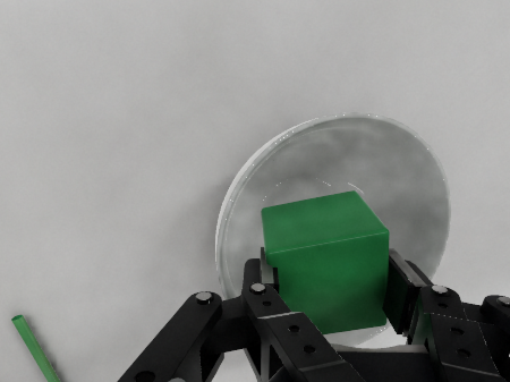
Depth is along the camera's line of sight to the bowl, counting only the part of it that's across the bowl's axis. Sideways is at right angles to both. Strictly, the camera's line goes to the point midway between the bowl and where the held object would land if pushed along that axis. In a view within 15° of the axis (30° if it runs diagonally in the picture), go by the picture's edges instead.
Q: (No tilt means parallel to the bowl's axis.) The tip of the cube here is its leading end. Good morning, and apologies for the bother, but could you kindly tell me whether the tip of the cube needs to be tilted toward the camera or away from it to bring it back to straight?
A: Toward

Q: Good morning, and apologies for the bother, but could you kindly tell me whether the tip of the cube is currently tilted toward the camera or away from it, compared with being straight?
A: Away

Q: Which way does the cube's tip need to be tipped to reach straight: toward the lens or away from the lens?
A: Toward the lens, by 6.6°.

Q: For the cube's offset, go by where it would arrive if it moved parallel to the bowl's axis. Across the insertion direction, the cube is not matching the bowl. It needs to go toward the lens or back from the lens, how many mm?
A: Back from the lens, 27.5 mm.

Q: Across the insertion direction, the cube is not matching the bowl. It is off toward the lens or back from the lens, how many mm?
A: Toward the lens, 27.5 mm.

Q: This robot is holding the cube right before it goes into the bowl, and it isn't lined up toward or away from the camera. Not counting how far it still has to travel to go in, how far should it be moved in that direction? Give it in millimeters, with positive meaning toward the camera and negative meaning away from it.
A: -27.5 mm

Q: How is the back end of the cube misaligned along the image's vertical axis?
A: Tilted down

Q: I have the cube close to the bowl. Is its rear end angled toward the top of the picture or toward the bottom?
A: Bottom

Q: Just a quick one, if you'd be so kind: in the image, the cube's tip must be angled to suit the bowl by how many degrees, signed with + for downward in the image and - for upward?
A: +13.8°

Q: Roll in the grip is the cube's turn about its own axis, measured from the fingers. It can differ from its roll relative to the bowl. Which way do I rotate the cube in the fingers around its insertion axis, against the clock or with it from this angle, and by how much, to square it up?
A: With the clock, 10.6°

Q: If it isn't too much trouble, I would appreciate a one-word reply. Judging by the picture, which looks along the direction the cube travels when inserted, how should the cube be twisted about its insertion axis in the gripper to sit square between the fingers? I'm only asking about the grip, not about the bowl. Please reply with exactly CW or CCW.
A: CW

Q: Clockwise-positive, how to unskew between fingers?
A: +10.6°
